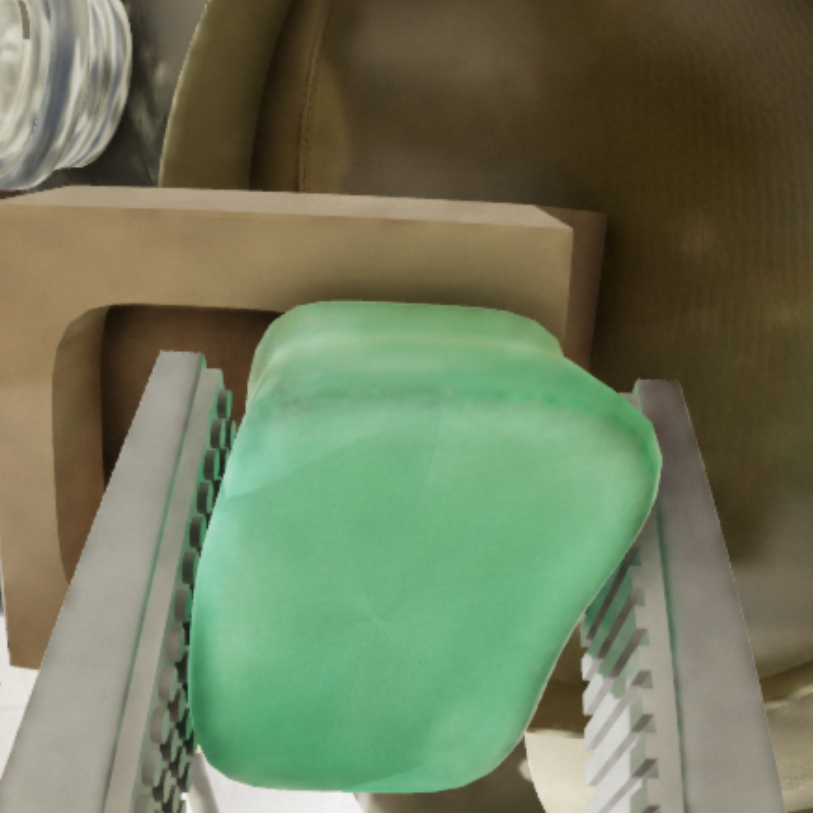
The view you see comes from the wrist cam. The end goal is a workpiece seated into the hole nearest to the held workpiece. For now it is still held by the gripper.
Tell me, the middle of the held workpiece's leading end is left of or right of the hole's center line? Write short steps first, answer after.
Leading end at x=401, y=484, hole at x=197, y=479
Gap along the axis ≈ 3.7 mm
Pushed straight in, it lands at x=401, y=474
Its miss has a component of 196.0 px right
Scale that way ≈ 7.51 px/mm
Offset = 196.0 / 7.51 = 26.1 mm
Answer: right
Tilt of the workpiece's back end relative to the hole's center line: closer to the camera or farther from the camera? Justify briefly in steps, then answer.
Leading end at x=401, y=484
30 mm back along its center line: x=404, y=567
If it were straight, that would be at x=402, y=592
The difference has a component of 25.0 px closer to the camera
At about 9.04 px/mm, that's 25.0 / 9.04 = 2.8 mm
Its back end leans asin(2.8 / 30) = 5° that way, so its leading end points farther from the camera
Answer: closer
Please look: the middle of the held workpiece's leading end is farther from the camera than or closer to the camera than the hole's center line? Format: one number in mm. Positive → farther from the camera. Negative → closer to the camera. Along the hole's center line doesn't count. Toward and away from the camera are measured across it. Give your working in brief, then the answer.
Leading end at x=401, y=484, hole at x=197, y=479
Gap along the axis ≈ 3.7 mm
Pushed straight in, it lands at x=401, y=474
Its miss has a component of 60.6 px closer to the camera
Scale that way ≈ 6.94 px/mm
Offset = 60.6 / 6.94 = 8.7 mm
Answer: -8.7
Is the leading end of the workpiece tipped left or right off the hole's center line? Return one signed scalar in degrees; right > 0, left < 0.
1
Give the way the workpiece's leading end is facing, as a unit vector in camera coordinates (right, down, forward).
[0.07, -0.09, 0.99]
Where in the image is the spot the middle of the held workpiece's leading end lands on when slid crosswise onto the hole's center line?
x=191, y=489
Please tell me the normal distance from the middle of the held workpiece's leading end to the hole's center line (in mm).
27.5
